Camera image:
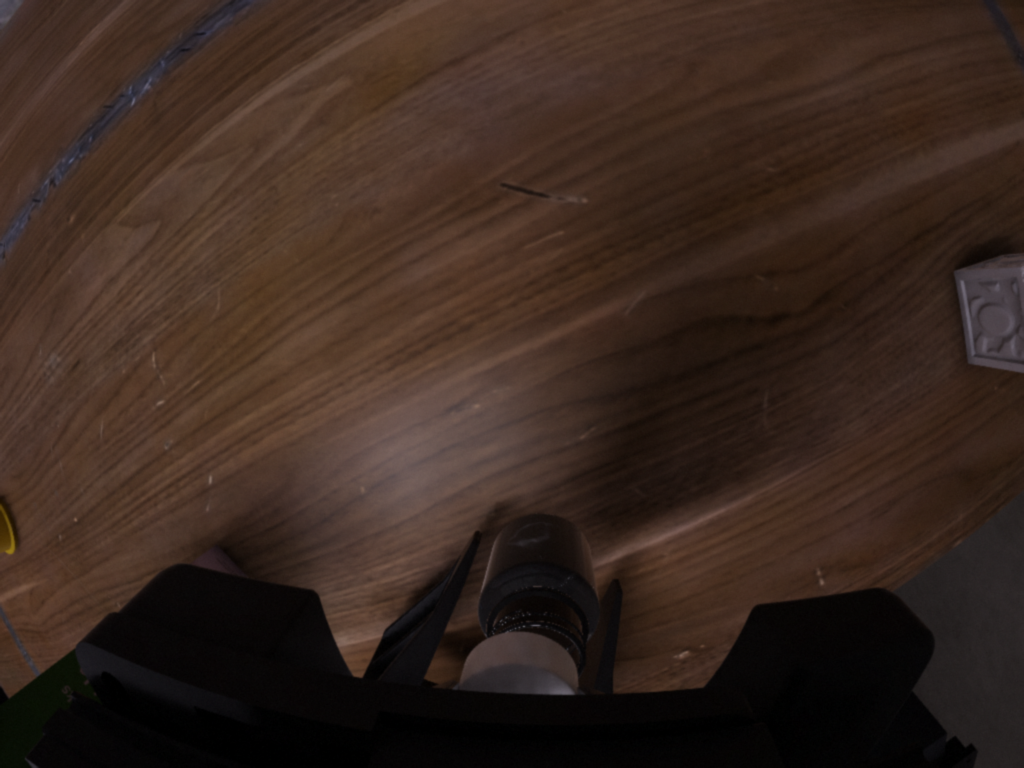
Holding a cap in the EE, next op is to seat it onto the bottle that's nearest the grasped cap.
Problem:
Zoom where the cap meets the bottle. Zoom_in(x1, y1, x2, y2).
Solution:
zoom_in(410, 508, 670, 768)
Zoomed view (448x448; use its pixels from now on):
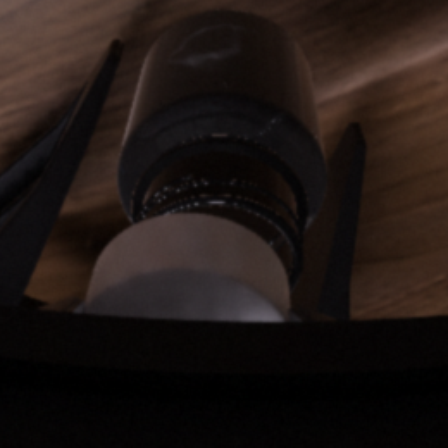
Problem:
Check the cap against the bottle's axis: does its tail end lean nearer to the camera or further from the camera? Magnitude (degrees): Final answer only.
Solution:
6° nearer
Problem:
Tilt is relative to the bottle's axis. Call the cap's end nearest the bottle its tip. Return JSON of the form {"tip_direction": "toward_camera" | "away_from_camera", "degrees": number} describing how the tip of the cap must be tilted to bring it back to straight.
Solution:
{"tip_direction": "toward_camera", "degrees": 6}
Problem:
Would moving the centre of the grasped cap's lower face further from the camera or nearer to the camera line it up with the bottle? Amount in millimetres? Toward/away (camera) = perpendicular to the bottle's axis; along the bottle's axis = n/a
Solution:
3.9 mm nearer
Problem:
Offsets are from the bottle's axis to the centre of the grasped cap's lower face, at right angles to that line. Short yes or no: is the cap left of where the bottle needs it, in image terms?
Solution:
Yes
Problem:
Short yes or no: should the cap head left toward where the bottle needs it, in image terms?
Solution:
No
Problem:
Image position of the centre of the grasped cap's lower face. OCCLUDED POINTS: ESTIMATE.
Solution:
(189,292)
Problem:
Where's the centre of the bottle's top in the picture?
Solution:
(216,266)
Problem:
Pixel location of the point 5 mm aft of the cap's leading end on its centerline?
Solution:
(188,307)
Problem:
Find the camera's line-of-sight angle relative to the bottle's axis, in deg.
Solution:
40
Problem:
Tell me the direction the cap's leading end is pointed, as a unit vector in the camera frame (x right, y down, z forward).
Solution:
[0.07, -0.03, 1.00]
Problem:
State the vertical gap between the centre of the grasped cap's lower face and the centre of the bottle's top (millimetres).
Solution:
4.0
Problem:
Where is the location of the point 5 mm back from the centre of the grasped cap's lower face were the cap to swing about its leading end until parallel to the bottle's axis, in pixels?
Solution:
(188,309)
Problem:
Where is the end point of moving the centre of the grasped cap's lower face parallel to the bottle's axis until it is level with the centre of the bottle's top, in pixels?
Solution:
(191,279)
